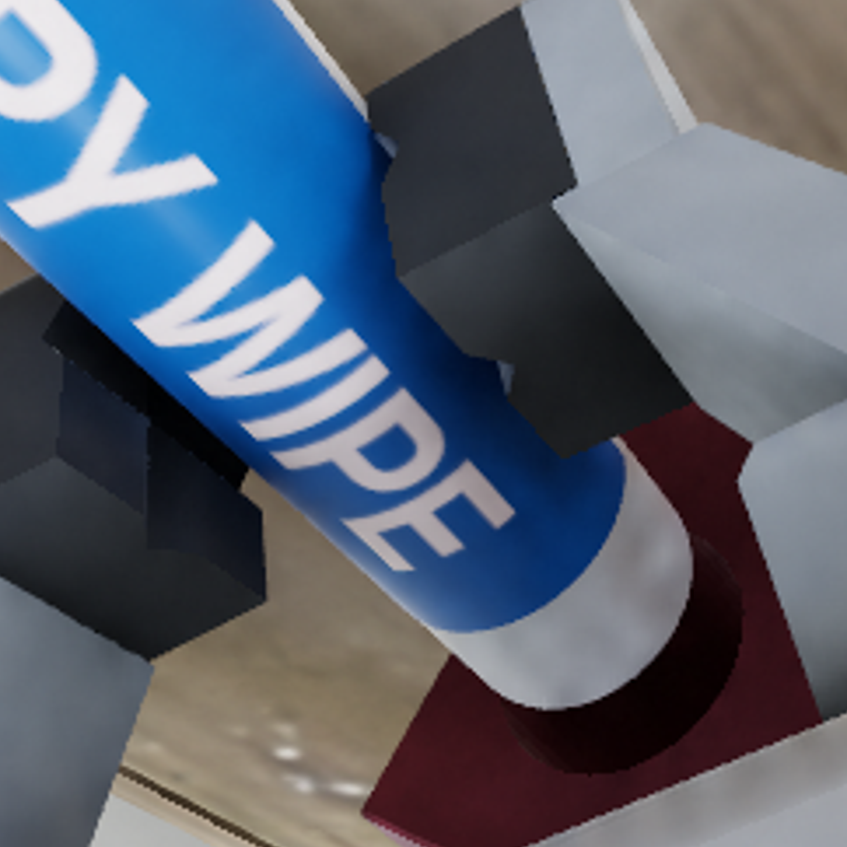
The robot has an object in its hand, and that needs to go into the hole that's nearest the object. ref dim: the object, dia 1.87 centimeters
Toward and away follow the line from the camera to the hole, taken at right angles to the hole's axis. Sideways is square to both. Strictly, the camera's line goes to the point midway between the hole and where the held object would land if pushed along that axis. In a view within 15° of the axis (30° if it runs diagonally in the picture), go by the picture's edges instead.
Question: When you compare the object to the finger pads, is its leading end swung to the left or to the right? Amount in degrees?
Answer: 0°

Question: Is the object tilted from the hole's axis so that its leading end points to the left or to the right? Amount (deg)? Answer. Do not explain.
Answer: 0°

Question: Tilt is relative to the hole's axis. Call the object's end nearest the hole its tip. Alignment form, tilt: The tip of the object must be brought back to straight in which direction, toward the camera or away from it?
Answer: The tip must be brought back 4° toward the camera.

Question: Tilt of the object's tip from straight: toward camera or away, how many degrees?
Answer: Away, 4°

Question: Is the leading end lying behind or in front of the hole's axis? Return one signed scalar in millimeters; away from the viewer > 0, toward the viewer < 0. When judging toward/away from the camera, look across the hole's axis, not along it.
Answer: 0

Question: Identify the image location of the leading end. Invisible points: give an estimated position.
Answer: (579, 592)

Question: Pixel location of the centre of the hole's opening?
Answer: (617, 643)

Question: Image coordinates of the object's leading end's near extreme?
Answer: (651, 669)

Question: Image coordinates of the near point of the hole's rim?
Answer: (695, 726)

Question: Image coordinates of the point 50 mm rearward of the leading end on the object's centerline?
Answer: (144, 112)

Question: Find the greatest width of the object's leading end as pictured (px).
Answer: 254 px

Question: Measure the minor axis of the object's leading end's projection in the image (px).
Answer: 194 px

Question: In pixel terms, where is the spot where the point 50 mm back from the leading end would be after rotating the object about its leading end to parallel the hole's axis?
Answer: (121, 98)

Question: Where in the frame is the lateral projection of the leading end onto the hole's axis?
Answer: (575, 597)

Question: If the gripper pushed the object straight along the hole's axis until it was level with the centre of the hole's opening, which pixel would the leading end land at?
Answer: (621, 638)
